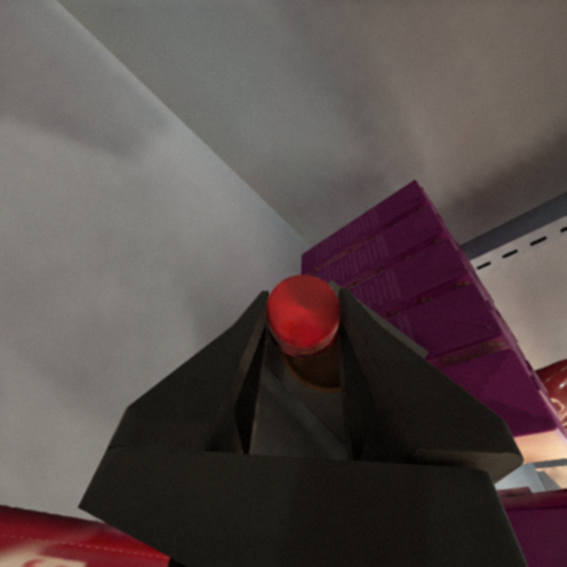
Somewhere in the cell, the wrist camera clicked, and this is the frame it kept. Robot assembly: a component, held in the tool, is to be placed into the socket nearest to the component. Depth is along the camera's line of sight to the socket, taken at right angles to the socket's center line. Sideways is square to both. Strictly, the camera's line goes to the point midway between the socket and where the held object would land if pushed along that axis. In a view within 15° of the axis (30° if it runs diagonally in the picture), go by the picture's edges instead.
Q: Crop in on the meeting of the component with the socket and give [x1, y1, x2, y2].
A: [190, 240, 410, 460]
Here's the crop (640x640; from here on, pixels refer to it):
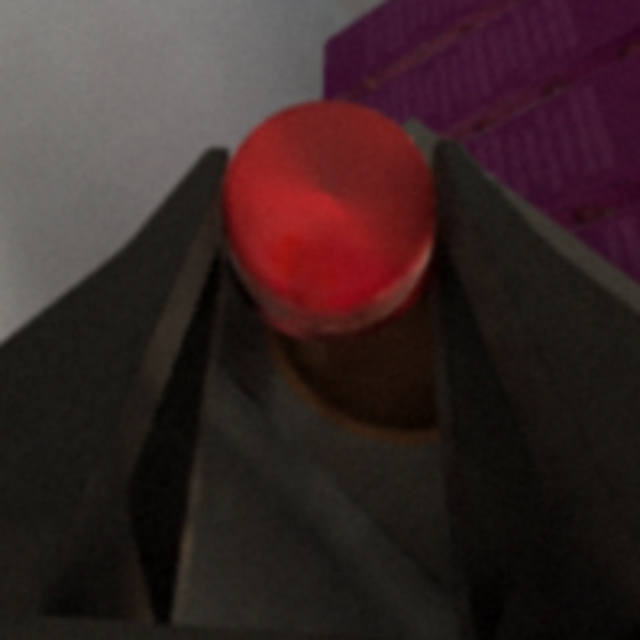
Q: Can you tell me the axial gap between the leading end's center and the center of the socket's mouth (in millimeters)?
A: 17 mm
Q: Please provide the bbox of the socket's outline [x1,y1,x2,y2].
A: [273, 232, 493, 430]
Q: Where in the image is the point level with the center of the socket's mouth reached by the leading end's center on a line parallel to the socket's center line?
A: (304, 299)
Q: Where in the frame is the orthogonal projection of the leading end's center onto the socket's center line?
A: (414, 262)
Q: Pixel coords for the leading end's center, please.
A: (328, 237)
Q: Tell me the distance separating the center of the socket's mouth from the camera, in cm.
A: 15.1 cm
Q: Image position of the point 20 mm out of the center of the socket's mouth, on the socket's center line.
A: (420, 251)
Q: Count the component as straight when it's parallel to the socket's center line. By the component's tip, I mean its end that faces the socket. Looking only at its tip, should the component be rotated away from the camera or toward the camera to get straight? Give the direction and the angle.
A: Toward the camera, 27.1°
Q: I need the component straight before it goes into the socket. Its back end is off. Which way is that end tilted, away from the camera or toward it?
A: Toward the camera.
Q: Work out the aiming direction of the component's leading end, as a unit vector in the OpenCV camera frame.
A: [0.05, 0.37, 0.93]
